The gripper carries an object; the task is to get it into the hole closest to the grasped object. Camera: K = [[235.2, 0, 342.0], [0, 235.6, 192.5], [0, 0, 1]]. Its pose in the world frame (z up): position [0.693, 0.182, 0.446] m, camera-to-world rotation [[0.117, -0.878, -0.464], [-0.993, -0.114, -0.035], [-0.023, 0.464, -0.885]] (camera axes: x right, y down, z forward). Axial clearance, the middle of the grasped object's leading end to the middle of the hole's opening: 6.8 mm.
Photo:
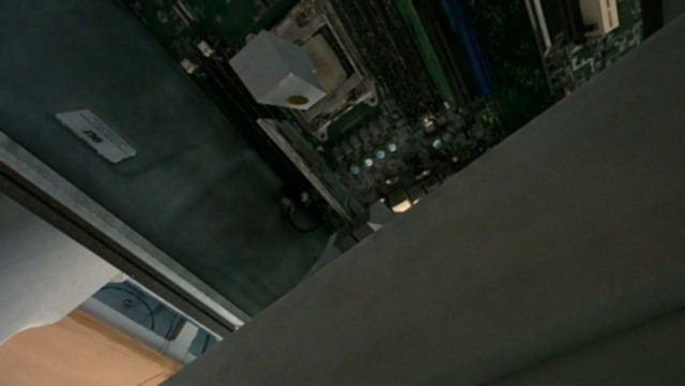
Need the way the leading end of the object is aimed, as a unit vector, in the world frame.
[0.63, 0.74, -0.23]
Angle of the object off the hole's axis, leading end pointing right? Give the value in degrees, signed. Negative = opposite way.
-6.4
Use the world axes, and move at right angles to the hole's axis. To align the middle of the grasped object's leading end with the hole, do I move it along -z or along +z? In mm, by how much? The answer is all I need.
-z, 30.0 mm
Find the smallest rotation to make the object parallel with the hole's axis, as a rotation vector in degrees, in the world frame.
[0, -2, -7]
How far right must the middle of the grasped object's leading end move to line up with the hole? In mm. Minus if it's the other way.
16.6
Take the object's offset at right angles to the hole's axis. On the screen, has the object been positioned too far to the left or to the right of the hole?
It has been positioned too far to the left.
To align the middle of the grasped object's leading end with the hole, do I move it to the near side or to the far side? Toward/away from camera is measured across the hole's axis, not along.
far side
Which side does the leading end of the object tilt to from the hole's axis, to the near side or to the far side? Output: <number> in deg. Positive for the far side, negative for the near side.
3.9
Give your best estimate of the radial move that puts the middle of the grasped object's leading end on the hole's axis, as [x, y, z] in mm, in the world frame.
[1.2, -10.3, -30.0]
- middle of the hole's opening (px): x=299, y=100
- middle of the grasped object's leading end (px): x=273, y=120
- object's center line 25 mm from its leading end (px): x=309, y=161
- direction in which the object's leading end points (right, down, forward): [-0.66, -0.75, -0.12]
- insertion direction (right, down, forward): [-0.56, -0.81, -0.19]
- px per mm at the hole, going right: 1.7
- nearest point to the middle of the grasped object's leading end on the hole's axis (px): x=306, y=110
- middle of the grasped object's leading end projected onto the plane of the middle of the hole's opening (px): x=264, y=108
